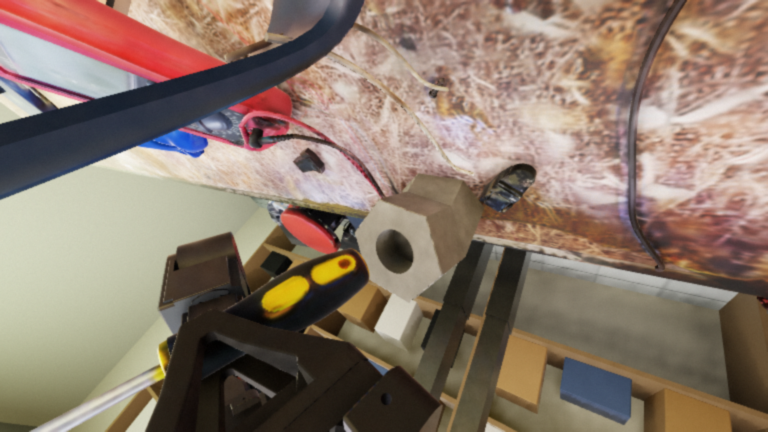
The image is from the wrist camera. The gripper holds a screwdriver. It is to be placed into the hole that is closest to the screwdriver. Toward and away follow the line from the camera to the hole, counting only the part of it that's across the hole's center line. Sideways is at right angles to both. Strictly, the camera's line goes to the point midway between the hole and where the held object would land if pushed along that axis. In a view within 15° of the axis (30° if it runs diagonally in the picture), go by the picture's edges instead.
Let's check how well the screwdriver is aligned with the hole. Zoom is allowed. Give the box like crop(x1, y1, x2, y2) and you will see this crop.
crop(180, 142, 470, 432)
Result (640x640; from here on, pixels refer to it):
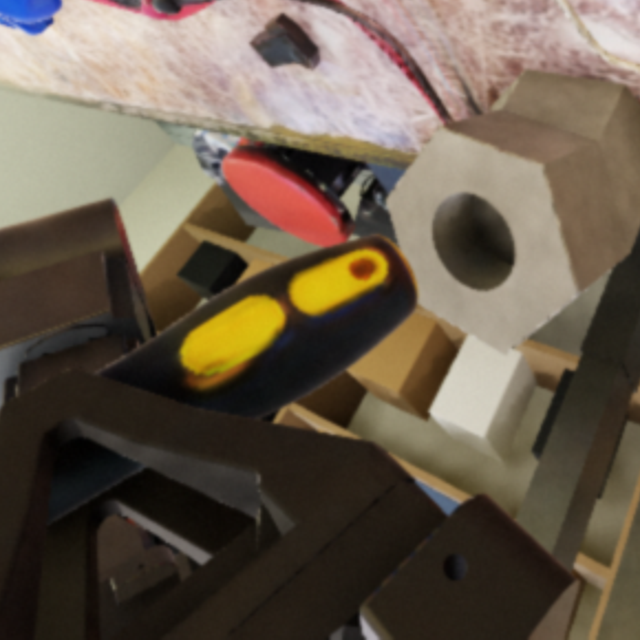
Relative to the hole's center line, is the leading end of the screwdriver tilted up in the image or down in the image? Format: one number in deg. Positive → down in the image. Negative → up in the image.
-1
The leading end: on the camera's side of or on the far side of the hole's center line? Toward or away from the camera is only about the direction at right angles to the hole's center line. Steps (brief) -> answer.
Leading end at (400, 270), hole at (471, 242)
Gap along the axis ≈ 35.0 mm
Pushed straight in, it lands at (474, 232)
Its miss has a component of 6.4 px towards the camera
Scale that way ≈ 2.34 px/mm
Offset = 6.4 / 2.34 = 2.7 mm
Answer: Camera's side
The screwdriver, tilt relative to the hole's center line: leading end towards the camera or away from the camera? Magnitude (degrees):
17° towards
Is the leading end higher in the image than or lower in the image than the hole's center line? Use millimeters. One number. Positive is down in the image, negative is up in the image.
-2.3
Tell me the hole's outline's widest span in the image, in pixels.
103
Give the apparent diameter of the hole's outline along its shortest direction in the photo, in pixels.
75
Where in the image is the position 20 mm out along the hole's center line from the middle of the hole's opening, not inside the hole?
(432, 262)
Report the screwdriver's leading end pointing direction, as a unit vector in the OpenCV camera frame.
[0.77, -0.34, 0.54]
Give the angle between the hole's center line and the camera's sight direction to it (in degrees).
42
